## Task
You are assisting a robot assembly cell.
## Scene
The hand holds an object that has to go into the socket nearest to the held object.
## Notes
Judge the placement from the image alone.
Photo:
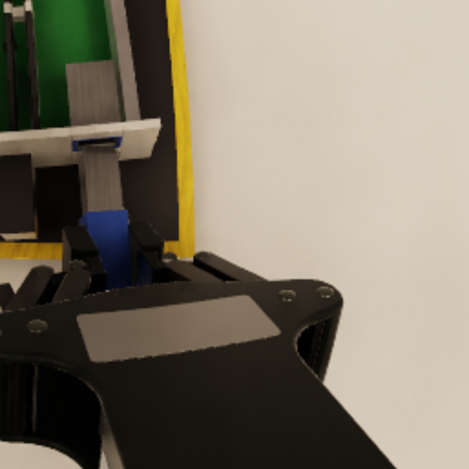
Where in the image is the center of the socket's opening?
(97, 144)
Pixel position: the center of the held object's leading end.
(96, 149)
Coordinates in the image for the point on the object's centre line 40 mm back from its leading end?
(106, 264)
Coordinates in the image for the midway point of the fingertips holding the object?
(104, 247)
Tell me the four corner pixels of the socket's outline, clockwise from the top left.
(77, 141), (117, 137), (115, 146), (77, 150)
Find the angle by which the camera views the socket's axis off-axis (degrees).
74°
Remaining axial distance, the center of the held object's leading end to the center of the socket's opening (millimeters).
1 mm
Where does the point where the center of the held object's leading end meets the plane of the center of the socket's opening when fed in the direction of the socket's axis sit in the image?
(96, 145)
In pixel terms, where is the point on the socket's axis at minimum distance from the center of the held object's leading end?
(97, 147)
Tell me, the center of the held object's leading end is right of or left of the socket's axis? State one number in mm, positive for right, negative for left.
0
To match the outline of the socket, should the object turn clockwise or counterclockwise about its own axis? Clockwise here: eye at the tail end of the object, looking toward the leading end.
Counterclockwise
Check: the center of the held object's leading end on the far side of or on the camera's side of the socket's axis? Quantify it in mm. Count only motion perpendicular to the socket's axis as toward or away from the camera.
Hard to tell from this view: somewhere between 4 mm to the camera's side and 6 mm to the far side. A closer look or another angle would help.
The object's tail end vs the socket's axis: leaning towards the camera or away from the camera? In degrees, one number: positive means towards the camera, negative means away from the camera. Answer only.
2
